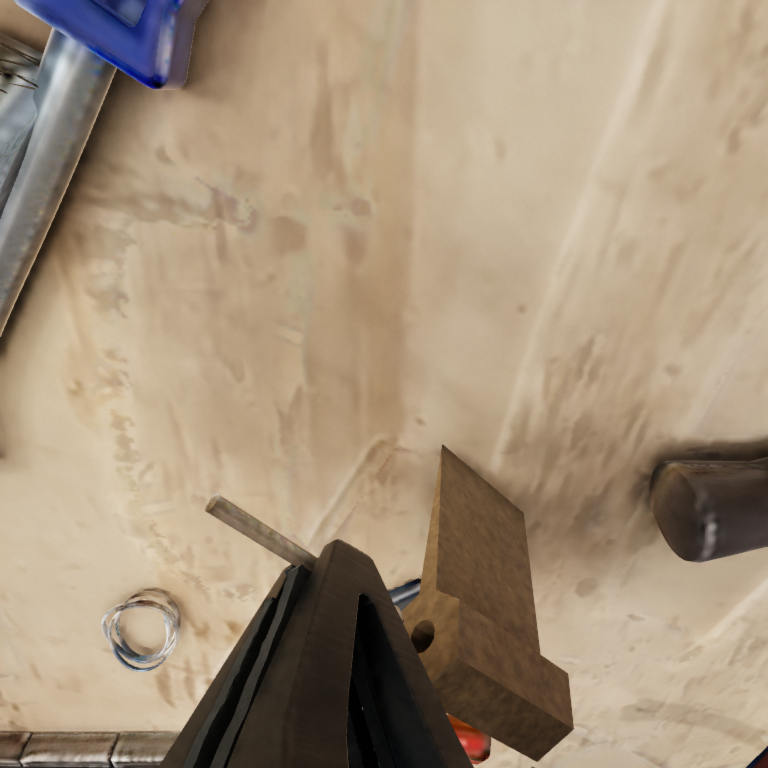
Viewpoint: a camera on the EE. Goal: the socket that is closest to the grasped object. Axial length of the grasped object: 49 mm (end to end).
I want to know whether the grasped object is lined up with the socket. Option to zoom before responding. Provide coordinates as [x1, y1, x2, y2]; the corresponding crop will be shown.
[360, 550, 530, 720]
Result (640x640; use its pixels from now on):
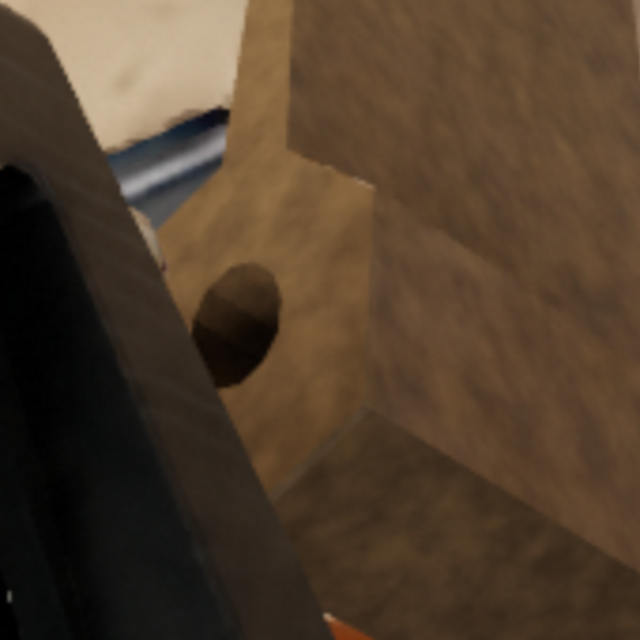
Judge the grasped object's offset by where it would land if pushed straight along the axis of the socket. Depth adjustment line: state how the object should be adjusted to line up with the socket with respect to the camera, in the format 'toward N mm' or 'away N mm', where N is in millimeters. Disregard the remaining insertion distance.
away 9 mm
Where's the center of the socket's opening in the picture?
(234, 324)
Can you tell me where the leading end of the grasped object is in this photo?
(160, 273)
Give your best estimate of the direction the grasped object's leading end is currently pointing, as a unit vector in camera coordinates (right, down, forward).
[0.64, 0.61, 0.47]
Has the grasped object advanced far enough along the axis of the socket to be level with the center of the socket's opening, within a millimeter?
No
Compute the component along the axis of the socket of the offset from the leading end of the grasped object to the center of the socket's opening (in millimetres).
14
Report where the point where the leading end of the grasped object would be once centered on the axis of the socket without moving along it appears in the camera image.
(71, 224)
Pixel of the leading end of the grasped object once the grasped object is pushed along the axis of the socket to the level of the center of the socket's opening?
(330, 378)
